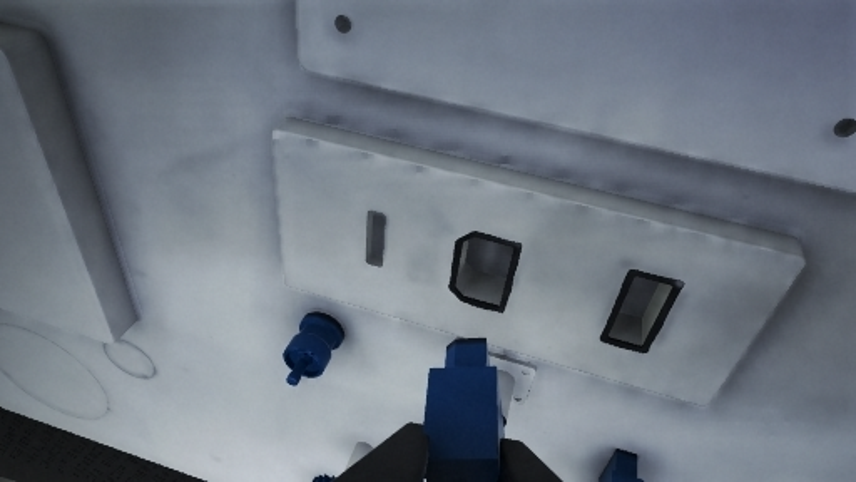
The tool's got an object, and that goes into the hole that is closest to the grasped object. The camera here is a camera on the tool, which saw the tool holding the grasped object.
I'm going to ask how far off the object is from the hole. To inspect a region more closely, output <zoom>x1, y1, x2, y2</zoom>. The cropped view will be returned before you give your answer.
<zoom>310, 132, 660, 482</zoom>
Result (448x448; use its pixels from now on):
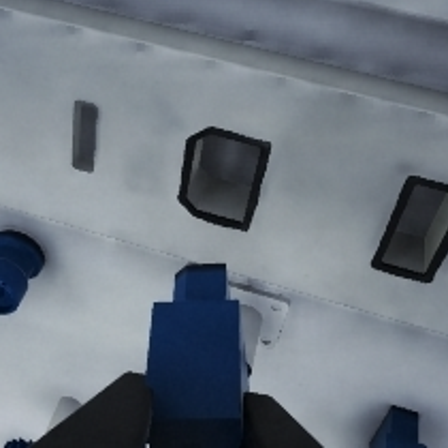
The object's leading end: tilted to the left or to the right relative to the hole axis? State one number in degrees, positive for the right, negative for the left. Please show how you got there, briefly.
Leading end at [205, 300]
20 mm back along its center line: [201, 417]
If it were straight, that would be at [171, 412]
The difference has a component of 29.9 px to the right
At about 7.51 px/mm, that's 29.9 / 7.51 = 4.0 mm
Its tail end leans asin(4.0 / 20) = 12° that way, so its leading end points to the left
Answer: -12
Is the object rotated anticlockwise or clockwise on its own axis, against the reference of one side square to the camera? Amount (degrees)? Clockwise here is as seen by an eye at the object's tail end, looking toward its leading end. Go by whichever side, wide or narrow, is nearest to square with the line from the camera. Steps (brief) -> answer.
Across its leading end, its midline runs from [180, 301] to [230, 300]
Square to the camera, that would run from [180, 299] to [230, 302]
So it's rolled about 7° anticlockwise
Answer: 7° anticlockwise
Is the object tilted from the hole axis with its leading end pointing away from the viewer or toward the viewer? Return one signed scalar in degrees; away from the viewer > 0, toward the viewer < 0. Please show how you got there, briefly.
If it were straight, the object would be seen about 51° from end-on
It's seen about 50° from end-on
Its tail end leans 51 - 50 = 1° toward the viewer, so its leading end points away from the viewer
Answer: 1
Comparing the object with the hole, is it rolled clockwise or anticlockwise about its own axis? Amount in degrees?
15° anticlockwise
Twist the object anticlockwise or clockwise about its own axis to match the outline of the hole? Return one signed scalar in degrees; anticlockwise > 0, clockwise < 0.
-15
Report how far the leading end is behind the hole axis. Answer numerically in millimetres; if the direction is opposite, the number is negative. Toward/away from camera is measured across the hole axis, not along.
-0.8
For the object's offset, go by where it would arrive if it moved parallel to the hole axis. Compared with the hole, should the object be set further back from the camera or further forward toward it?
Further back
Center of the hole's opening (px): [220, 179]
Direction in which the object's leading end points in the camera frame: [0.08, -0.61, 0.79]
